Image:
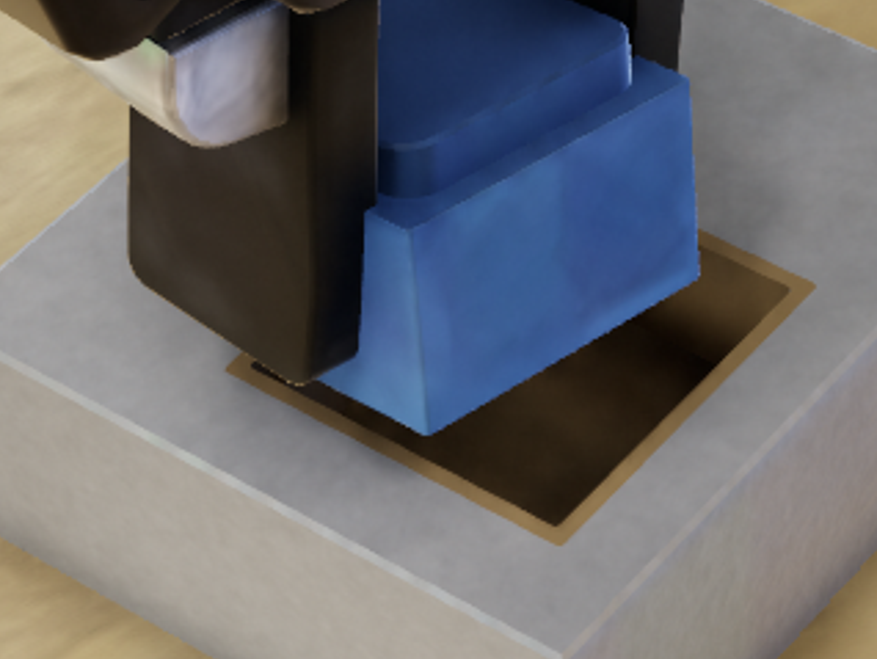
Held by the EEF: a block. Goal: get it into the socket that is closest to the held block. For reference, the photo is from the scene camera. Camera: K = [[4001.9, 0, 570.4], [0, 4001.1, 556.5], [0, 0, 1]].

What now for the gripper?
Tilt the block's rear end 13° toward the camera, pivoting on its lower end. Twist it 7° counterclockwise, as seen from its rear end. Move the block 6.9 mm right and 1.3 mm away from the camera. Then guide it straight in.

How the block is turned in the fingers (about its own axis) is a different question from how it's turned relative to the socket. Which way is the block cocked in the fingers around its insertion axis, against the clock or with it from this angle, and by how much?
With the clock, 2°

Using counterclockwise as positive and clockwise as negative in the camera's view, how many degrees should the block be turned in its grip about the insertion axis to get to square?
+2°
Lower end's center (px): (435, 292)
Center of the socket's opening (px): (521, 327)
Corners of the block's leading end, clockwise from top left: (170, 305), (442, 160), (701, 278), (427, 438)
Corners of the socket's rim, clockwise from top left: (248, 366), (488, 144), (793, 288), (557, 528)
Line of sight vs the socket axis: 45°
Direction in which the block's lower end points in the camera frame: [0.06, 0.82, 0.57]
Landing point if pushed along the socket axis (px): (442, 347)
